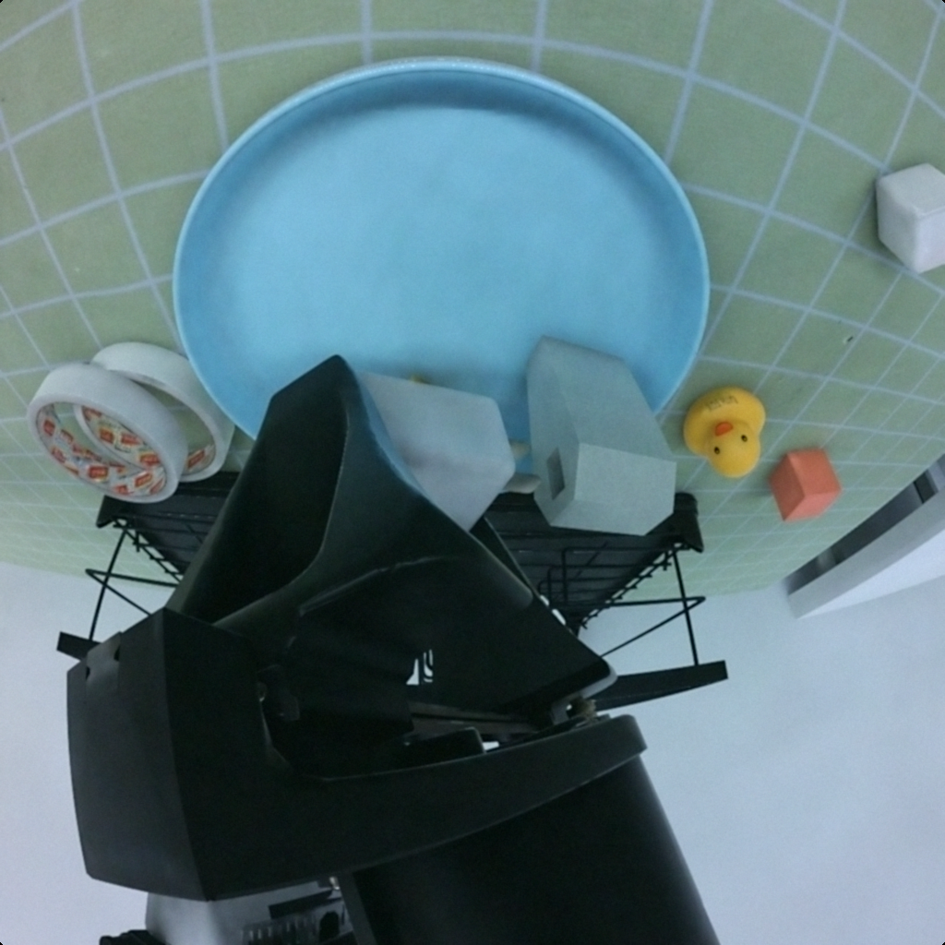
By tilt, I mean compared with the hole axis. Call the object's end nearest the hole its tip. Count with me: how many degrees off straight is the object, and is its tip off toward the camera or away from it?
9 degrees, away from the camera.
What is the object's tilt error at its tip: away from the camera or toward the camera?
The tip is off by 9° away from the camera.
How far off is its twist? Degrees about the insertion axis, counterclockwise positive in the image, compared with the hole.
+6
